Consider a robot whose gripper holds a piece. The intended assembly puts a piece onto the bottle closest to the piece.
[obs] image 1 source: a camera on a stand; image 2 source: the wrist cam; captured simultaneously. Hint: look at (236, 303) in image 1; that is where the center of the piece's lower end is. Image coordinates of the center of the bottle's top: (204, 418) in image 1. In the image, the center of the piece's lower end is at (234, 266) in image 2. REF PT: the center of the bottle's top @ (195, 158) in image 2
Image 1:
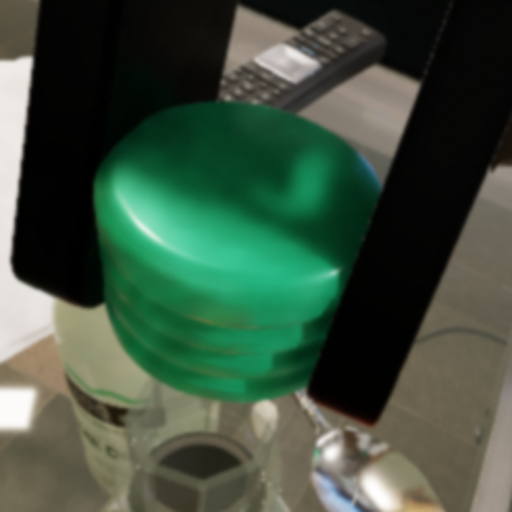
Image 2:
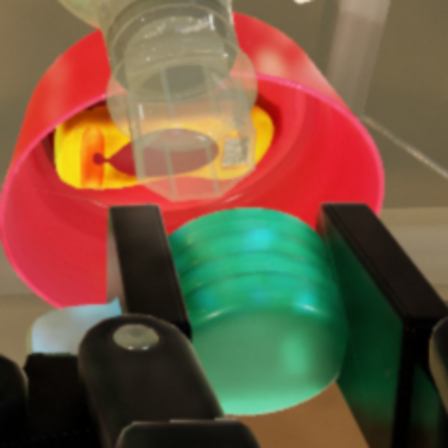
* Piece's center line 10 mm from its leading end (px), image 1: (244, 235)
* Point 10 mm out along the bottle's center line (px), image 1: (206, 379)
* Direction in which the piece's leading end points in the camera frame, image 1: [-0.21, 0.61, 0.76]
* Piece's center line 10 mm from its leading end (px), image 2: (247, 322)
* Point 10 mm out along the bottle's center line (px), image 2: (205, 204)
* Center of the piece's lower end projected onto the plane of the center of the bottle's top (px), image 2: (208, 149)
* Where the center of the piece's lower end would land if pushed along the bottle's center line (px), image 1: (223, 412)

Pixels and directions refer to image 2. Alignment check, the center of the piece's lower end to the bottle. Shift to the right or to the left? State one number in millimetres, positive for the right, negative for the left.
-2.3

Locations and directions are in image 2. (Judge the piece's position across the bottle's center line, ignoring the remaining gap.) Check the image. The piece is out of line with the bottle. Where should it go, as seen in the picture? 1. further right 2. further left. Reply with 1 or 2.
2

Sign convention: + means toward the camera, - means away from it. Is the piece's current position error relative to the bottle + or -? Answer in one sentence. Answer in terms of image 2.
The error is +.

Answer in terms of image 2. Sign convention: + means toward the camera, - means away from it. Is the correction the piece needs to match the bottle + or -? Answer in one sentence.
The correction is -.

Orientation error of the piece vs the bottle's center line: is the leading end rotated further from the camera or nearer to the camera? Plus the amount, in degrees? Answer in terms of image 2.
1 degree further

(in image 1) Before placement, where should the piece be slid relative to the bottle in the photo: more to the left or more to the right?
It should be slid more to the left.

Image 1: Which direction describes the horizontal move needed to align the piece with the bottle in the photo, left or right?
Left
